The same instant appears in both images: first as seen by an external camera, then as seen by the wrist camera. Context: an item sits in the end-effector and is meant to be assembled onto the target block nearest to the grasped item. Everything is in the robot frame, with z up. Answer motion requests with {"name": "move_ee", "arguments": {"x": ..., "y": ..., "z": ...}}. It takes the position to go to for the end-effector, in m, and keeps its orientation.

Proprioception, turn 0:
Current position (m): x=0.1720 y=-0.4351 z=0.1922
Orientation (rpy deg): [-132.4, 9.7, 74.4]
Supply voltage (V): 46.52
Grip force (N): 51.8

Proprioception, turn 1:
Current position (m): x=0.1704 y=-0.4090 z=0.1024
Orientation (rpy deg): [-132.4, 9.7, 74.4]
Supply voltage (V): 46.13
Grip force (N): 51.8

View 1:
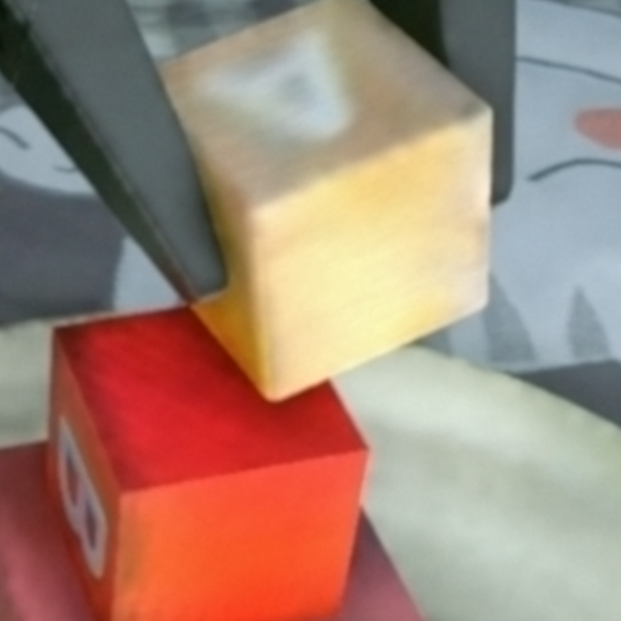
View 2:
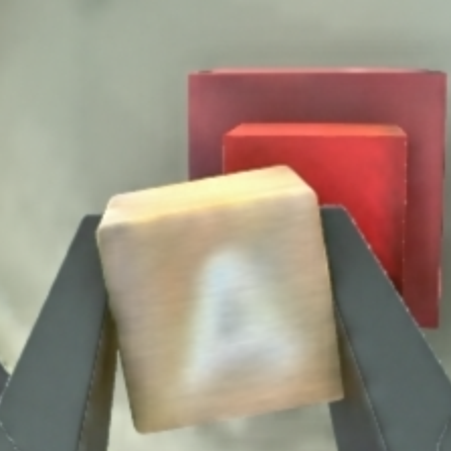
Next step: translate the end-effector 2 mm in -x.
{"name": "move_ee", "arguments": {"x": 0.1684, "y": -0.4090, "z": 0.1024}}
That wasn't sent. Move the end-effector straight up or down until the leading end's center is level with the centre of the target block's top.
{"name": "move_ee", "arguments": {"x": 0.1704, "y": -0.4090, "z": 0.0951}}
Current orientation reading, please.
[-132.4, 9.7, 74.4]
